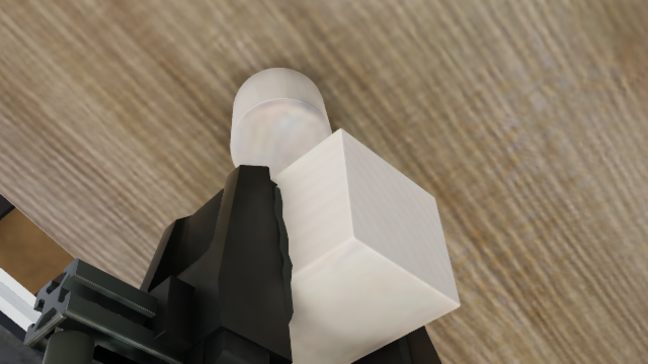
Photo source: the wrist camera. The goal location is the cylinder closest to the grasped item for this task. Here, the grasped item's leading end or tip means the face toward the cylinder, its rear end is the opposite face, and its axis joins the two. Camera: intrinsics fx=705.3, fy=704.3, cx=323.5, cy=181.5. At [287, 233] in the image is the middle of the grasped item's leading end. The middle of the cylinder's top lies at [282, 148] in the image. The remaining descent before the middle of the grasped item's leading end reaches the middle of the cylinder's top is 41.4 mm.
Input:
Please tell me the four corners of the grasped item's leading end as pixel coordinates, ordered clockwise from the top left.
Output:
[150, 266], [343, 124], [435, 197], [244, 315]
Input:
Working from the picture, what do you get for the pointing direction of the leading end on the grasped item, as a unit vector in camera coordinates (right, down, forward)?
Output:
[-0.04, -0.71, 0.71]
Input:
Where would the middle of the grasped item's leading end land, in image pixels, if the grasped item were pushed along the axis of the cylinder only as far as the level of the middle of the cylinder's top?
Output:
[280, 160]
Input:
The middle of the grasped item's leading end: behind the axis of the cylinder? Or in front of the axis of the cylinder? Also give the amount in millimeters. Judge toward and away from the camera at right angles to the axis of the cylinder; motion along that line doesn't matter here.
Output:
3.8 mm behind
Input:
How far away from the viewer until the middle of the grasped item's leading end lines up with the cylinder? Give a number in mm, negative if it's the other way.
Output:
-3.8
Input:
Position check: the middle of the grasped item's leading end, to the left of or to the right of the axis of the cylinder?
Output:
Left
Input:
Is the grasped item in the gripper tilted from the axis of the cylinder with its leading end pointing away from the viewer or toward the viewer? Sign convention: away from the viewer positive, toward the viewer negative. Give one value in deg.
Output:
-20
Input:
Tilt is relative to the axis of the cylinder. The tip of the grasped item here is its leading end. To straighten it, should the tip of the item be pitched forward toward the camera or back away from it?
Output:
The tip should be pitched back away from the camera.
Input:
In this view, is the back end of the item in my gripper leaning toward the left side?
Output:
Yes
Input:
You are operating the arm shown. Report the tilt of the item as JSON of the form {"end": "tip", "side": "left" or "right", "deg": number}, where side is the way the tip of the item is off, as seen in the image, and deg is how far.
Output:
{"end": "tip", "side": "right", "deg": 4}
